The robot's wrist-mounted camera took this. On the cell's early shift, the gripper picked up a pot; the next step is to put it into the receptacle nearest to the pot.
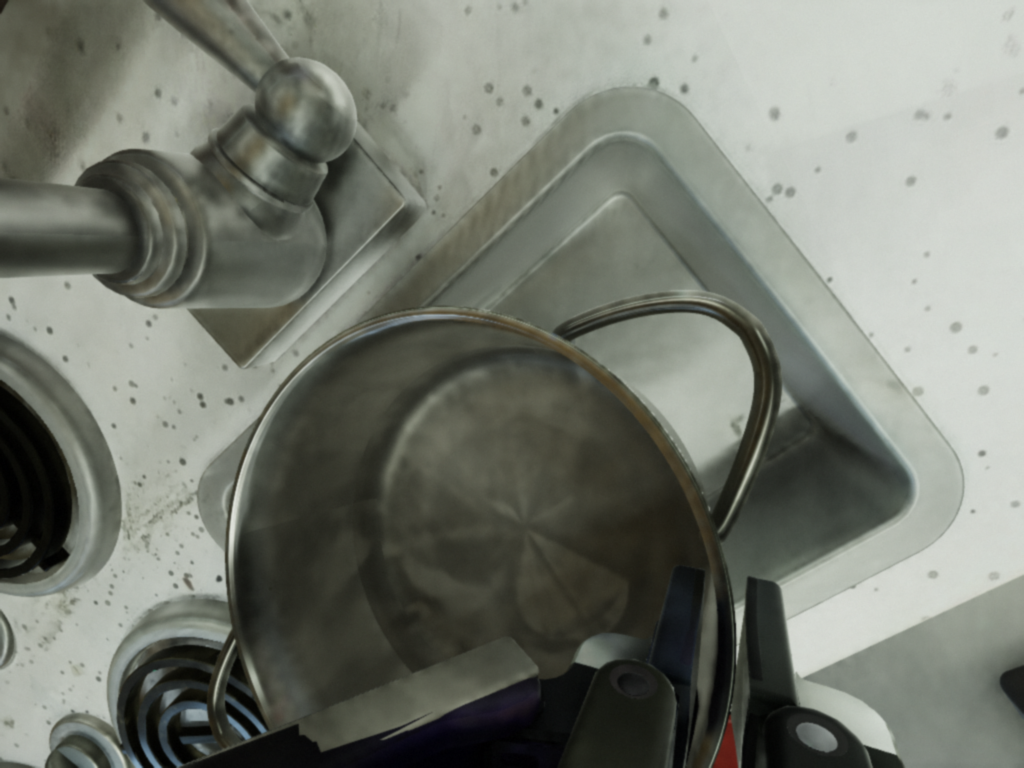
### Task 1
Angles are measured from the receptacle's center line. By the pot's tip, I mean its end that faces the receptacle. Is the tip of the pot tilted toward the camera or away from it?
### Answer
away

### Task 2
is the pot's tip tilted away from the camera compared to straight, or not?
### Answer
yes

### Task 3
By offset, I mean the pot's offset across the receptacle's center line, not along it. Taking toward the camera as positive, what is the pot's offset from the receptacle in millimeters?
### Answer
6.5 mm

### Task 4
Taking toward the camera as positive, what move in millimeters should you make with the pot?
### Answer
-6.5 mm

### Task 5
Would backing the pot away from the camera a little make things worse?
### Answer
No

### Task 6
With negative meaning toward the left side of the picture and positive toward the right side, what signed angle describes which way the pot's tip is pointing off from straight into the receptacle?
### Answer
+16°

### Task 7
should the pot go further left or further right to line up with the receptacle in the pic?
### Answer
further left

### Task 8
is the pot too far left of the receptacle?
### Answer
no

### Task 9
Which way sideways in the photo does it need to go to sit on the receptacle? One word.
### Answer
left
